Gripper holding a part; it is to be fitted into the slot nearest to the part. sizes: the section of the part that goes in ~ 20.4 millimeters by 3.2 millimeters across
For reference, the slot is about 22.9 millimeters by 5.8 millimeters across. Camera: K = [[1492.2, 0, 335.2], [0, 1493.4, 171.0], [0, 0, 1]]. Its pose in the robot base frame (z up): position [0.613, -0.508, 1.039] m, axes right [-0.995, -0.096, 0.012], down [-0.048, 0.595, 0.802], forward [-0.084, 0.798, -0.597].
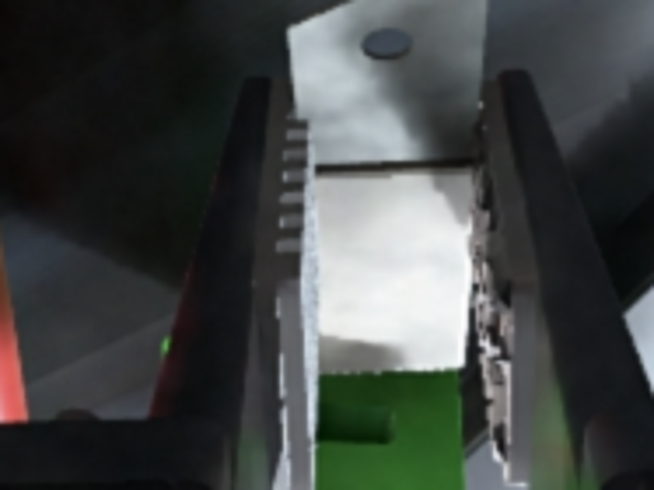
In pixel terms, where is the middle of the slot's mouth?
[311, 422]

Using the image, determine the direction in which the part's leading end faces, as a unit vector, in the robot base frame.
[-0.11, 0.99, -0.08]

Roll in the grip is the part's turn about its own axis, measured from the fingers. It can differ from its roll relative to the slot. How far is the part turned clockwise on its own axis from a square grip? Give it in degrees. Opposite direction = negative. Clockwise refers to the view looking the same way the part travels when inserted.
-1

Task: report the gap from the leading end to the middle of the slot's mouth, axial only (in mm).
8.4

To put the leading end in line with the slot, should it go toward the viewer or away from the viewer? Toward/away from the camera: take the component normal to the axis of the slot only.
Toward

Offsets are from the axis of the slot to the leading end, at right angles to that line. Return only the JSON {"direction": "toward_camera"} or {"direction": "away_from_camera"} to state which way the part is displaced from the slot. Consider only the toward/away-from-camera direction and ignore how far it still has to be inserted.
{"direction": "away_from_camera"}

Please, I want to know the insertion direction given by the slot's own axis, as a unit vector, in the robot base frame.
[0.00, 1.00, 0.00]

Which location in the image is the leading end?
[386, 366]

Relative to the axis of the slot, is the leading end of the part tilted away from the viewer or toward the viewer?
Away

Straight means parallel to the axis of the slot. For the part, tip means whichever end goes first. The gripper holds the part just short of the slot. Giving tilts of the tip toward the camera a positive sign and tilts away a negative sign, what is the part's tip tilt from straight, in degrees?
-6°

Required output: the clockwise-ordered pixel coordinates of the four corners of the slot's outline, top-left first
[227, 399], [395, 406], [396, 444], [226, 438]

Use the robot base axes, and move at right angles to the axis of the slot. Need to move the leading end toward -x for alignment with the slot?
No

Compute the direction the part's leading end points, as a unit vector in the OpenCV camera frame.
[0.01, 0.53, 0.85]

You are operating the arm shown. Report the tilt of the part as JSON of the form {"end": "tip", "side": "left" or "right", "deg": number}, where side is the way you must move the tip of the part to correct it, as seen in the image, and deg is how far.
{"end": "tip", "side": "left", "deg": 5}

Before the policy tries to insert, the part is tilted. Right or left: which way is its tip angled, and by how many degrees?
Right, 5 degrees

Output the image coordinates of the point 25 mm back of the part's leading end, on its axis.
[390, 277]

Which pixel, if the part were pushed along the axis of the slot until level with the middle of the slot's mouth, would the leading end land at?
[379, 396]
